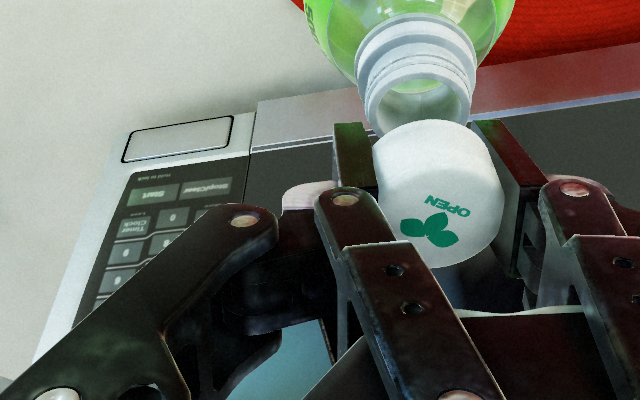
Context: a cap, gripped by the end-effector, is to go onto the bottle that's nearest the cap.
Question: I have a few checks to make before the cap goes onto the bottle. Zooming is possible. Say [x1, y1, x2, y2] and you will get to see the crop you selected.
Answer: [320, 20, 560, 260]
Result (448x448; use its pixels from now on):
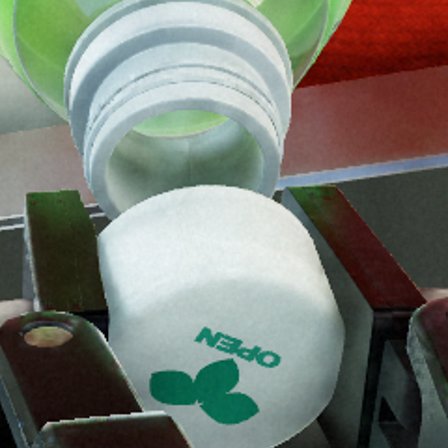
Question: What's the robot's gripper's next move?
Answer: Swing the cap's tail end 6 degrees to the left and 6 degrees further from the camera, pivoting on its leading end. Then guide it straight on.
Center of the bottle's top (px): [184, 175]
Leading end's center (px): [194, 283]
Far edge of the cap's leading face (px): [203, 373]
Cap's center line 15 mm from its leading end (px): [215, 362]
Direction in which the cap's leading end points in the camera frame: [-0.05, -0.63, 0.77]
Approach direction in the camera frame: [0.04, -0.72, 0.70]
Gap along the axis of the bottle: 21.0 mm
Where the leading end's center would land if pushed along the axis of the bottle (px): [185, 174]
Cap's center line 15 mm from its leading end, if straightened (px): [202, 373]
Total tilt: 8 degrees
